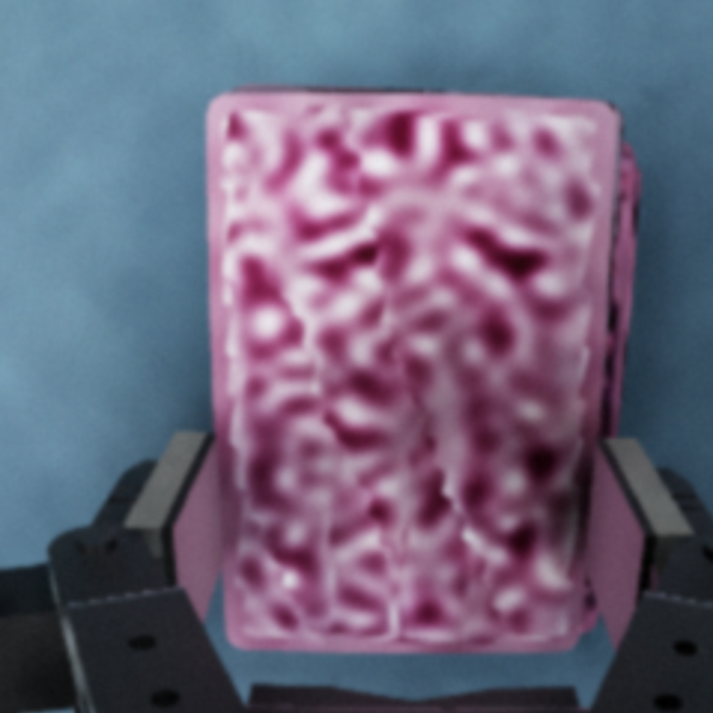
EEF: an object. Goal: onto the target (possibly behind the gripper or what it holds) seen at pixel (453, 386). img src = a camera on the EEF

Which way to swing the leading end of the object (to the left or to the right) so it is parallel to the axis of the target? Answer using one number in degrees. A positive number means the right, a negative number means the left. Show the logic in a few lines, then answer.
Leading end at (413, 382)
10 mm back along its center line: (414, 402)
If it were straight, that would be at (414, 391)
The difference has a component of 0.6 px to the right
At about 6.82 px/mm, that's 0.6 / 6.82 = 0.1 mm
Its rear end leans asin(0.1 / 10) = 1° that way, so its leading end points to the left
Final answer: 1

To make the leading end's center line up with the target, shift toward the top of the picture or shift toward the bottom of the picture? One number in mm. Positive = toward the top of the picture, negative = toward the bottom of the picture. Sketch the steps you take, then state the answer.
Leading end at (413, 382), target at (453, 386)
Gap along the axis ≈ 17.6 mm
Pushed straight on, it lands at (412, 370)
Its miss has a component of 16.3 px toward the top of the picture
Scale that way ≈ 5.7 px/mm
Offset = 16.3 / 5.7 = 2.9 mm
Final answer: -2.9

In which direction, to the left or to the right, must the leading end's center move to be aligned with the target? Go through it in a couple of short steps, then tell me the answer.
Leading end at (413, 382), target at (453, 386)
Gap along the axis ≈ 17.6 mm
Pushed straight on, it lands at (412, 370)
Its miss has a component of 41.4 px to the left
Scale that way ≈ 5.74 px/mm
Offset = 41.4 / 5.74 = 7.2 mm
Final answer: right

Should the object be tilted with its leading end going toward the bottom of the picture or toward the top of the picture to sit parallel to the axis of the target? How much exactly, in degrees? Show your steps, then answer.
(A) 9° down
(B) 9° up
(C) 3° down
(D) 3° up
Leading end at (413, 382)
10 mm back along its center line: (414, 402)
If it were straight, that would be at (414, 391)
The difference has a component of 11.0 px toward the bottom of the picture
At about 6.75 px/mm, that's 11.0 / 6.75 = 1.6 mm
Its rear end leans asin(1.6 / 10) = 9° that way, so its leading end points toward the top of the picture
Final answer: A

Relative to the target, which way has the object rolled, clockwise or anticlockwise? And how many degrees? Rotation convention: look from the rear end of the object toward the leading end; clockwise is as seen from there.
1° anticlockwise
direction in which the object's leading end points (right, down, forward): [-0.02, -0.24, 0.97]
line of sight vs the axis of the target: 8°
